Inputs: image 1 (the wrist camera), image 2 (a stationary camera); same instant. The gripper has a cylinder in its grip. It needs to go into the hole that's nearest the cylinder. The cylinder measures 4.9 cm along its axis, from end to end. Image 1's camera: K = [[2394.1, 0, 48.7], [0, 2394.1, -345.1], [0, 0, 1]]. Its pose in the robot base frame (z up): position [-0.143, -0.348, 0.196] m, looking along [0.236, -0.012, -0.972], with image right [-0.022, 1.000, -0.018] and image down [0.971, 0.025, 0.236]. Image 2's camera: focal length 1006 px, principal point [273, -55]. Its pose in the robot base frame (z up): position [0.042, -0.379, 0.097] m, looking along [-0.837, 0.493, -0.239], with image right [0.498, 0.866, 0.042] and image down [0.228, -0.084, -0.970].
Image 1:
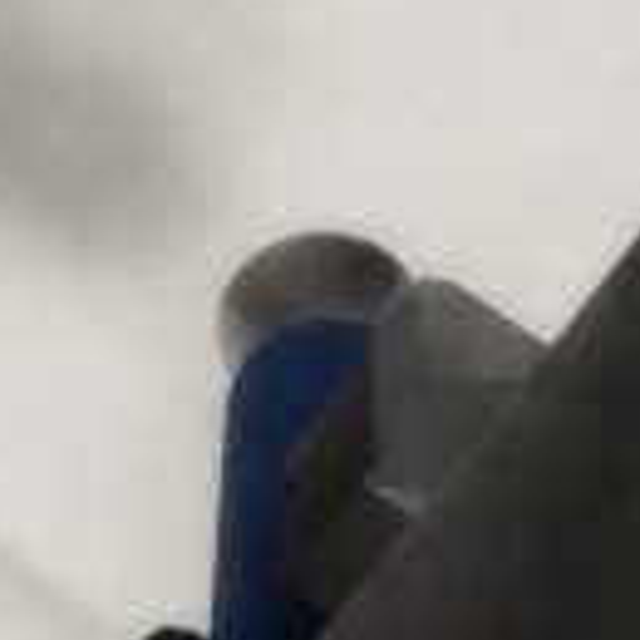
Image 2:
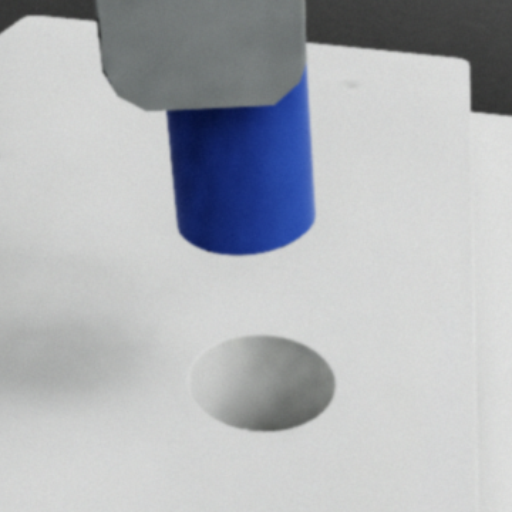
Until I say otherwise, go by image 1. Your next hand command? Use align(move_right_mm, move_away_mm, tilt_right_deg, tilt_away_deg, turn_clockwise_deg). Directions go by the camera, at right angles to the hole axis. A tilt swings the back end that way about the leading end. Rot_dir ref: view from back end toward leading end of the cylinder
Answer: align(0.2, 3.5, 4, 4, 0)
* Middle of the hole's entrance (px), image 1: [320, 328]
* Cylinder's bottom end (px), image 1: [333, 417]
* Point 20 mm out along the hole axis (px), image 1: [345, 468]
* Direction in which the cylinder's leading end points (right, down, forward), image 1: [0.11, -0.18, 0.98]
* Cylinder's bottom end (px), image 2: [246, 220]
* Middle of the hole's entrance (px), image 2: [261, 379]
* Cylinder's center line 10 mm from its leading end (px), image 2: [240, 139]
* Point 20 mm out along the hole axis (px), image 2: [268, 223]
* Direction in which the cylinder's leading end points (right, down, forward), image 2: [0.06, 0.97, 0.24]
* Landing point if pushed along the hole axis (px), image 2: [241, 364]
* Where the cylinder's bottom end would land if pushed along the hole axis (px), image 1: [311, 290]
